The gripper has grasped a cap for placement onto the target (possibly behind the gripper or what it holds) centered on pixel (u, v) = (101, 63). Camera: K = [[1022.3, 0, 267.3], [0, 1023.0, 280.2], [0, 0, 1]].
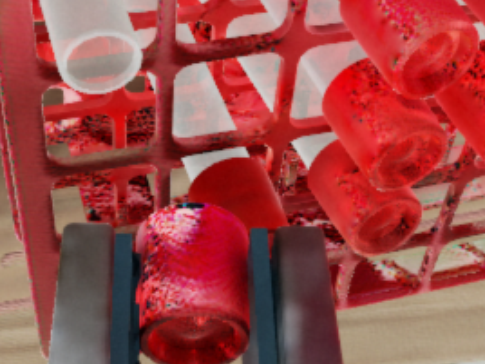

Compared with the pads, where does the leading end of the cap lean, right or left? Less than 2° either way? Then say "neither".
neither
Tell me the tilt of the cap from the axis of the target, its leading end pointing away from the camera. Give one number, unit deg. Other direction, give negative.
+4
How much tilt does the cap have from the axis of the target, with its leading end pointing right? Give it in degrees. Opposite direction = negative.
+14
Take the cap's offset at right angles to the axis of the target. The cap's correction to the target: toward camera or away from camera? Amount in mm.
Toward camera, 11 mm.
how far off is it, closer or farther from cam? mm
farther, 11 mm
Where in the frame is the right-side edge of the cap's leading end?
(247, 230)
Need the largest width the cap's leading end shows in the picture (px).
111 px
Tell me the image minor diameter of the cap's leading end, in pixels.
71 px
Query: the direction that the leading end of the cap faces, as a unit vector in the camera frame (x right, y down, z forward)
[-0.06, -0.80, 0.60]
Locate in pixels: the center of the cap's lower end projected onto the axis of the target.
(144, 199)
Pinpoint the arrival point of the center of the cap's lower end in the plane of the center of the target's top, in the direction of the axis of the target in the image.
(147, 107)
